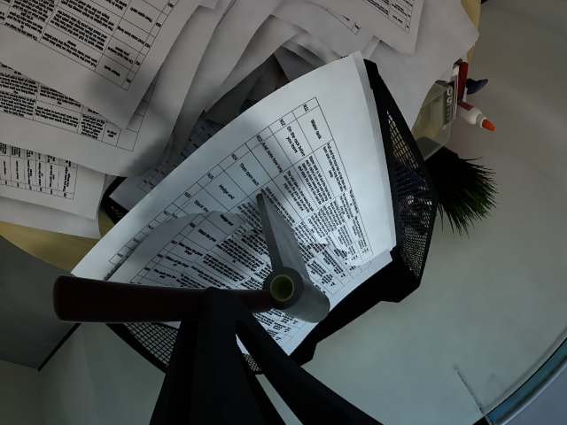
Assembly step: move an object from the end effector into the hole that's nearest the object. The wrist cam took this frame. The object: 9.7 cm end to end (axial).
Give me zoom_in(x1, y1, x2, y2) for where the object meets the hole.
zoom_in(230, 250, 330, 350)
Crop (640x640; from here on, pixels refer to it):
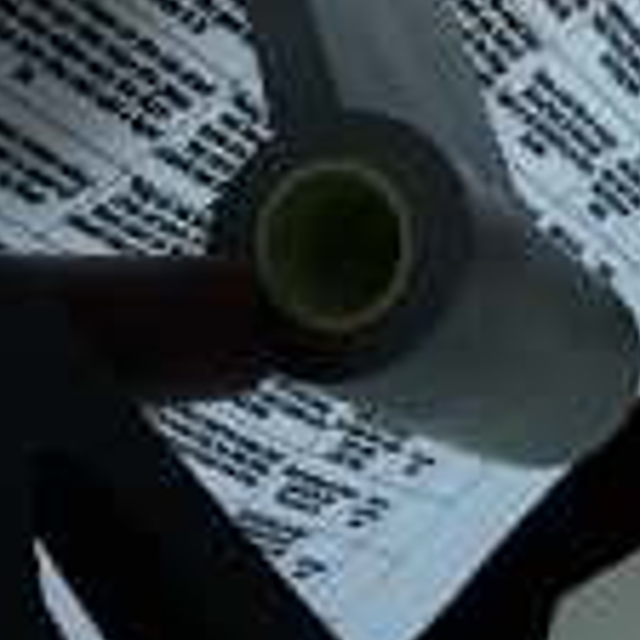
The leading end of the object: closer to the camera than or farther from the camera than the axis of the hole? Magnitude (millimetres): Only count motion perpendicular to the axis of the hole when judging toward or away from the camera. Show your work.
Leading end at [226, 325], hole at [332, 243]
Gap along the axis ≈ 1.1 mm
Pushed straight in, it lands at [233, 328]
Its miss has a component of 46.8 px farther from the camera
Scale that way ≈ 11.31 px/mm
Offset = 46.8 / 11.31 = 4.1 mm
Answer: Farther, 4.1 mm
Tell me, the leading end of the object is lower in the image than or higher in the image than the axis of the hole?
Lower
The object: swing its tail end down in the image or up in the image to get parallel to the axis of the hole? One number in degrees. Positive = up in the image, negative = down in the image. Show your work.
Leading end at [226, 325]
10 mm back along its center line: [154, 330]
If it were straight, that would be at [163, 297]
The difference has a component of 34.2 px down in the image
At about 13.5 px/mm, that's 34.2 / 13.5 = 2.5 mm
Its tail end leans asin(2.5 / 10) = 14° that way, so its leading end points up in the image
Answer: 14
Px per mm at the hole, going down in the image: 12.8
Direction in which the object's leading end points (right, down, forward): [0.46, 0.24, 0.85]
